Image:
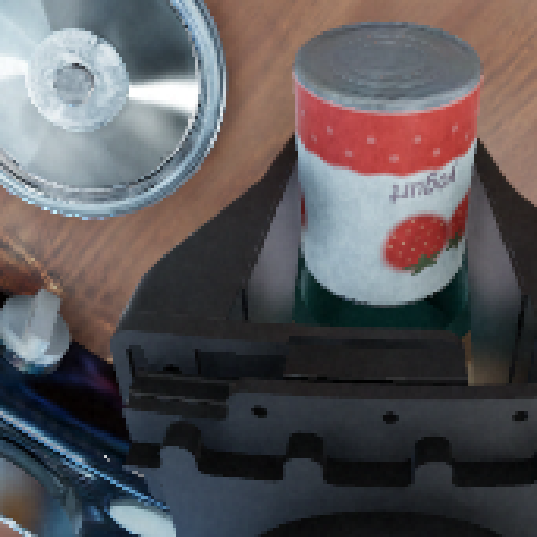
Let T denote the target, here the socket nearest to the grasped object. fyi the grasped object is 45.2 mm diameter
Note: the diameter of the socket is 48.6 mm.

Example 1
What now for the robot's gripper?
Tilt the grasped object's back end 3.2° nearer to the camera, pivoting on its leading end. Shift the grasped object 3 mm nearer to the camera. Then push it straight in.
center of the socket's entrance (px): (384, 280)
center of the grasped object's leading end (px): (383, 251)
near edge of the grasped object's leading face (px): (382, 307)
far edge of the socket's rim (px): (385, 223)
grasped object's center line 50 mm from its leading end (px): (387, 98)
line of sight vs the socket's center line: 42.4°
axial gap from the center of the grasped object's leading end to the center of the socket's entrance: 9 mm
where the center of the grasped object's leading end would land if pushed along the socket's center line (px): (382, 273)
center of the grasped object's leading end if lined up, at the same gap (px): (385, 258)
